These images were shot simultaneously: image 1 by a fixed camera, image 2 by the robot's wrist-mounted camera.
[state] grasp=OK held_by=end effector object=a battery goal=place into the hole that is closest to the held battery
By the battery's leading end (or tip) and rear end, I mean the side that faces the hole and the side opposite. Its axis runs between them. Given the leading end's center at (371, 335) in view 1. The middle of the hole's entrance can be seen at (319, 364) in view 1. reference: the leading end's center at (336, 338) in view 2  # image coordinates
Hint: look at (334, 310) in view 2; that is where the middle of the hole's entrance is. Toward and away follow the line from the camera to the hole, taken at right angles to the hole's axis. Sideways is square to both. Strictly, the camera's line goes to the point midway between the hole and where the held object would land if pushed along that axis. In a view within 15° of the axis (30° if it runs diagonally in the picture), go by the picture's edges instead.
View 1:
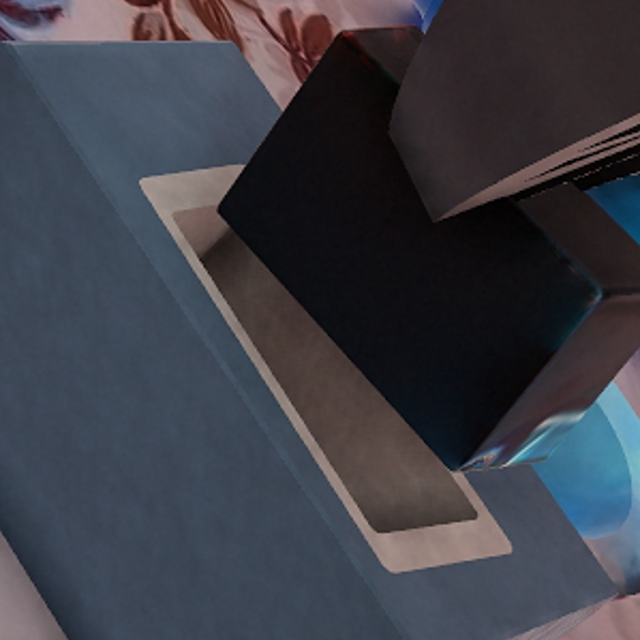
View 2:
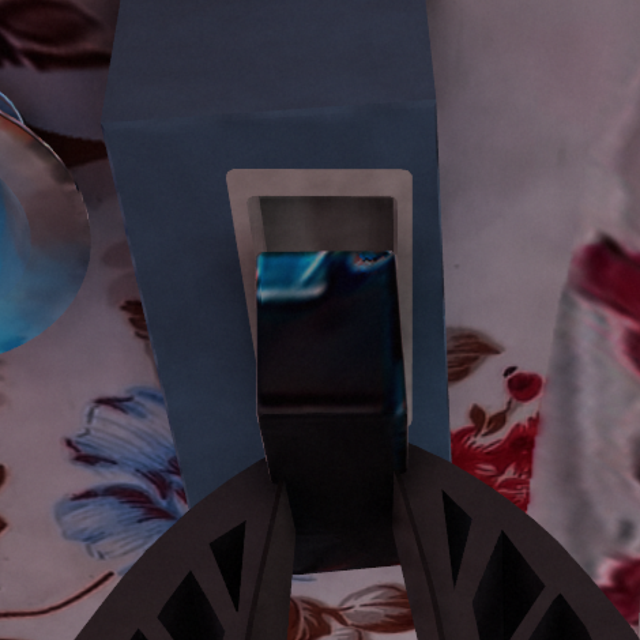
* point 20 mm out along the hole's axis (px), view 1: (440, 253)
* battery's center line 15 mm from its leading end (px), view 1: (449, 234)
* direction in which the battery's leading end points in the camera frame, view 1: [-0.53, 0.72, 0.45]
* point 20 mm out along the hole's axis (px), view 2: (336, 411)
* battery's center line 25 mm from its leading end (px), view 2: (343, 492)
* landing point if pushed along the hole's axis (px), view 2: (335, 301)
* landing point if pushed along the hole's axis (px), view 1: (326, 377)

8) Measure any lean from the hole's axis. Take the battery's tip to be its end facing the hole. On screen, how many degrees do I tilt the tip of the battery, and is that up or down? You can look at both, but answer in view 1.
9°, up

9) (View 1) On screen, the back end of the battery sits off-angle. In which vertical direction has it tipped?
Up

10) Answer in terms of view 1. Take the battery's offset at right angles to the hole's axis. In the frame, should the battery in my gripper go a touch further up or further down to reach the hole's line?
up

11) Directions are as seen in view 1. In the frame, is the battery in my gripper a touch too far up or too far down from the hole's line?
down

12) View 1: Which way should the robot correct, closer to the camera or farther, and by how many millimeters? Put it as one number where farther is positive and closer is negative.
+0.8 mm
